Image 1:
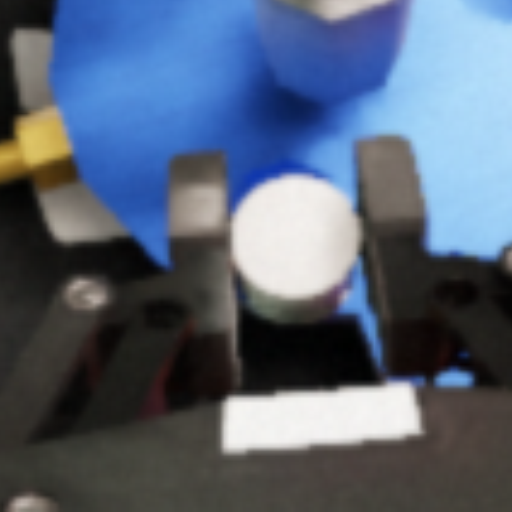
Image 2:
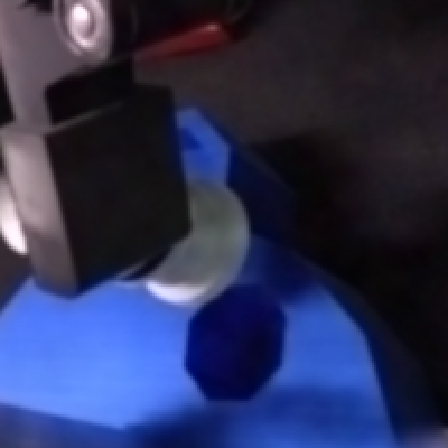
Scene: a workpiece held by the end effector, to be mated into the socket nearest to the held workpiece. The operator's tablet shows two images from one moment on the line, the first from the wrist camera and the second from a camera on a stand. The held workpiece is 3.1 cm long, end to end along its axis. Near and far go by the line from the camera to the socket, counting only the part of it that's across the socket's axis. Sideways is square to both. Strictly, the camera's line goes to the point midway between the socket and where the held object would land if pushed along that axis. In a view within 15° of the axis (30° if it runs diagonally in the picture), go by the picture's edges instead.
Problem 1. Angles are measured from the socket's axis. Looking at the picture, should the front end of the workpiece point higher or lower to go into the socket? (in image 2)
lower
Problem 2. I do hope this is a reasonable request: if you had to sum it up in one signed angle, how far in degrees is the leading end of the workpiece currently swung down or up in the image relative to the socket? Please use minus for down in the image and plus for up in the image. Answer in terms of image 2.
+3°
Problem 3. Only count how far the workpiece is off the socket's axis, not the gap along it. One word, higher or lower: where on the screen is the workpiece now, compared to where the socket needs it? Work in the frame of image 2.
higher
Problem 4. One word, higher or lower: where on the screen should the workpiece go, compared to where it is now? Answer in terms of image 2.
lower
